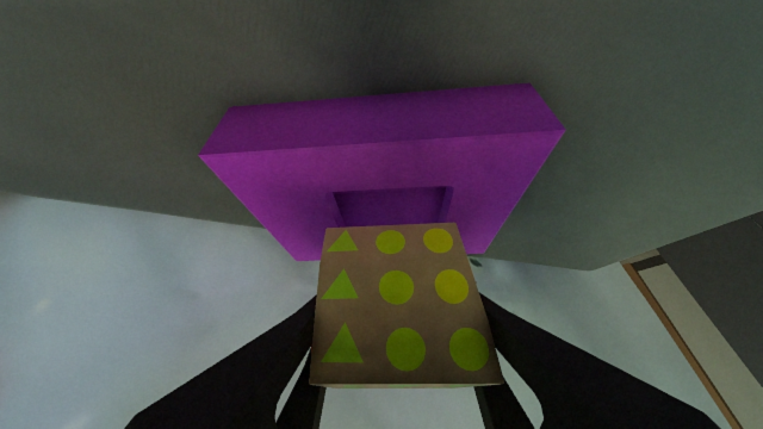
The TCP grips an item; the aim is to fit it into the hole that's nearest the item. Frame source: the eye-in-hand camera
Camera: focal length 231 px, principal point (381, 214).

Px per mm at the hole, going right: 1.7
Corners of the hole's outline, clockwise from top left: (322, 192), (455, 184), (438, 246), (347, 250)
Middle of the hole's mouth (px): (390, 224)
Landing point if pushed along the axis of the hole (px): (391, 224)
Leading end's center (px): (392, 255)

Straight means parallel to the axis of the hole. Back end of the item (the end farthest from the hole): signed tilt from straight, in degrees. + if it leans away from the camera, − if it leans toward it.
-3°

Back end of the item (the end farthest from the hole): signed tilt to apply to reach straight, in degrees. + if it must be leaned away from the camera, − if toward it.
3°
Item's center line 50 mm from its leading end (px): (396, 368)
